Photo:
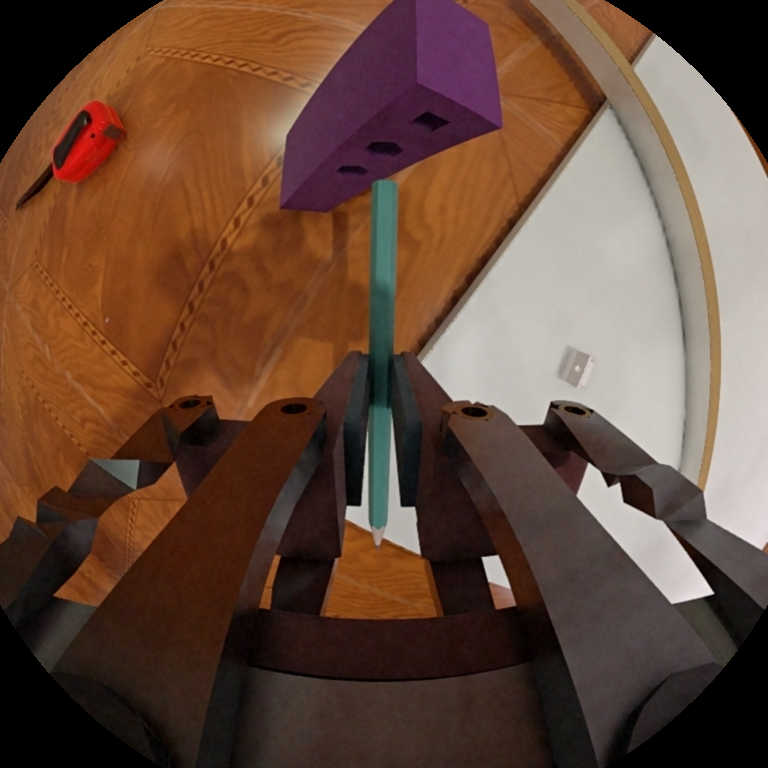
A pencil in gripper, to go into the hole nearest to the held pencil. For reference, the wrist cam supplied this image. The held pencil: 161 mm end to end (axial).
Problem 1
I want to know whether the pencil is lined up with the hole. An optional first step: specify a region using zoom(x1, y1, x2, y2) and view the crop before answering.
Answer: zoom(340, 100, 490, 250)
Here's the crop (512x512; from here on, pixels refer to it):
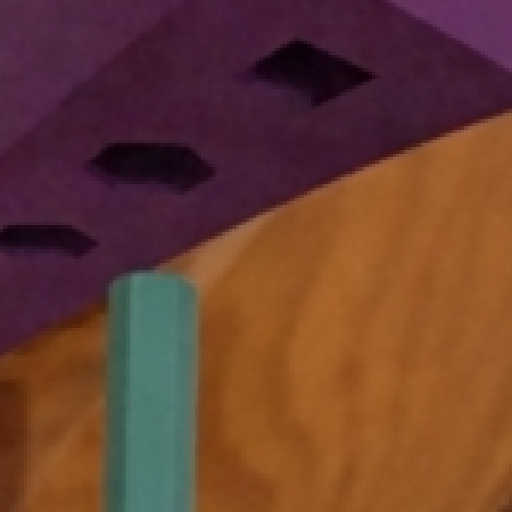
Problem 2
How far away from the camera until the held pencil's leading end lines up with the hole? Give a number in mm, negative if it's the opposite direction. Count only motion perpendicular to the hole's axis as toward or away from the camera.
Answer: -2
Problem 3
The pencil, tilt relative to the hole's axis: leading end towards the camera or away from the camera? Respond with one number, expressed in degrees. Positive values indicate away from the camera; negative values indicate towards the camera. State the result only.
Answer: -2
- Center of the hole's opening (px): (149, 169)
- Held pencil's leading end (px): (153, 283)
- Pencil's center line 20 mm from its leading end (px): (149, 469)
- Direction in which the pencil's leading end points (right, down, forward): [0.02, -0.95, -0.32]
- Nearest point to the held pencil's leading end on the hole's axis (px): (145, 275)
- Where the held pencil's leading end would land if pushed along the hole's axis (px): (157, 178)
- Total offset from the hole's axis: 2 mm
